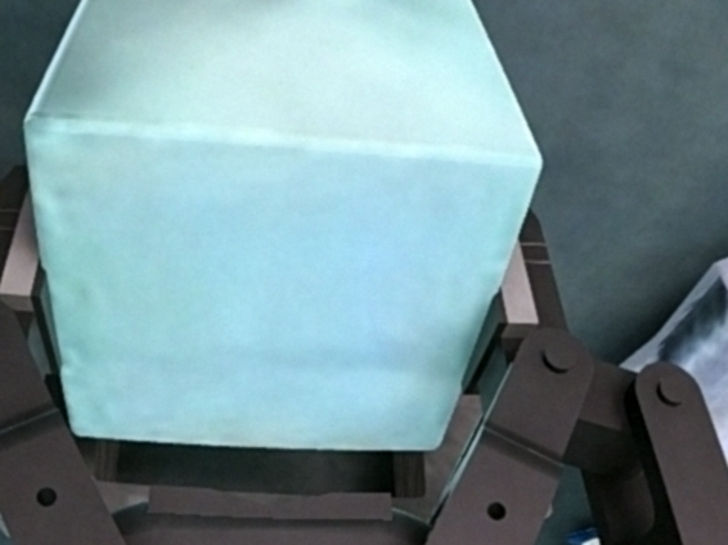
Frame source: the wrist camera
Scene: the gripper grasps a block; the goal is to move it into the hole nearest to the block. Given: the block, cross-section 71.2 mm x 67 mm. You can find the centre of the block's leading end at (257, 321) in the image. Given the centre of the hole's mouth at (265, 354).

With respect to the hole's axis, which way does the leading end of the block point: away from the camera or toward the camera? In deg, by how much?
12° toward
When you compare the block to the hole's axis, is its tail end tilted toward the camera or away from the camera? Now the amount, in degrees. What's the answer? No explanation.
12° away
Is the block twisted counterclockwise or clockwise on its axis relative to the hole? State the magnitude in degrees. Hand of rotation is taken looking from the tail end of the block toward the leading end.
1° counterclockwise
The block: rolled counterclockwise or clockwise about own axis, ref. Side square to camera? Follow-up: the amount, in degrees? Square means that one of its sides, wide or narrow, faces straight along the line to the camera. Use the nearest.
3° counterclockwise
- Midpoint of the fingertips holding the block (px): (271, 184)
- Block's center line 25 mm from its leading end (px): (265, 235)
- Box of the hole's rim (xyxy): [92, 227, 426, 497]
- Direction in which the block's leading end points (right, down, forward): [-0.15, 0.78, 0.61]
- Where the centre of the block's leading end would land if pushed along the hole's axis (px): (254, 351)
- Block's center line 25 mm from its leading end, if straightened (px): (264, 255)
